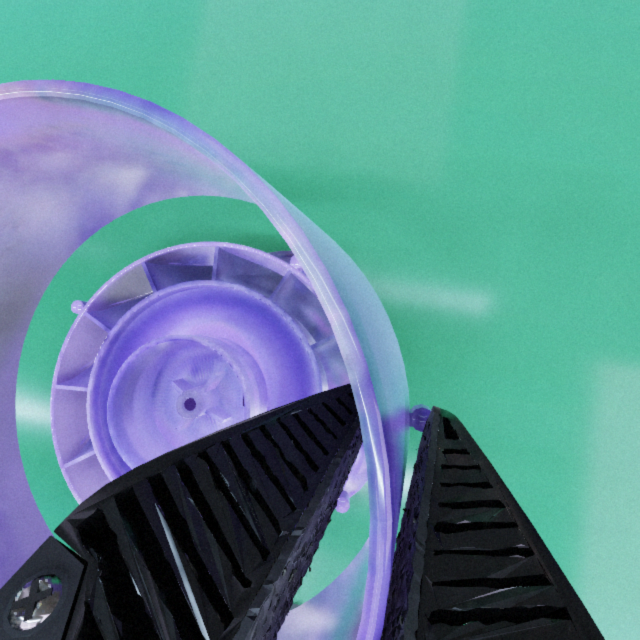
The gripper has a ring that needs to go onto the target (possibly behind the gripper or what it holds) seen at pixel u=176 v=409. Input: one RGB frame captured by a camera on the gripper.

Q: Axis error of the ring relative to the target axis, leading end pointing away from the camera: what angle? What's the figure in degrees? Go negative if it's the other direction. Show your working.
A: If it were straight, the ring would be seen about 28° from end-on
It's seen about 35° from end-on
Its back end leans 35 - 28 = 7° further from the camera, so its leading end points nearer to the camera
So: -7

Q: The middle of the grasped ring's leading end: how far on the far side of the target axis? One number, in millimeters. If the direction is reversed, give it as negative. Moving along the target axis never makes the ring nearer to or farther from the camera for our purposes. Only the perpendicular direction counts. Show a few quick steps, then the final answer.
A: Leading end at (183, 405), target at (176, 409)
Gap along the axis ≈ 14.3 mm
Pushed straight on, it lands at (204, 397)
Its miss has a component of 30.3 px nearer to the camera
Scale that way ≈ 2.94 px/mm
Offset = 30.3 / 2.94 = 10.3 mm
So: -10.3

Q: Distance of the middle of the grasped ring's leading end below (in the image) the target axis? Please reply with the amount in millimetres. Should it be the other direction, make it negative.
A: -0.5
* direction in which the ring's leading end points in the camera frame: [0.20, 0.04, 0.98]
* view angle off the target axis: 29°
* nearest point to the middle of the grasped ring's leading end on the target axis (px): (151, 418)
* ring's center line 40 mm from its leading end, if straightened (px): (67, 445)
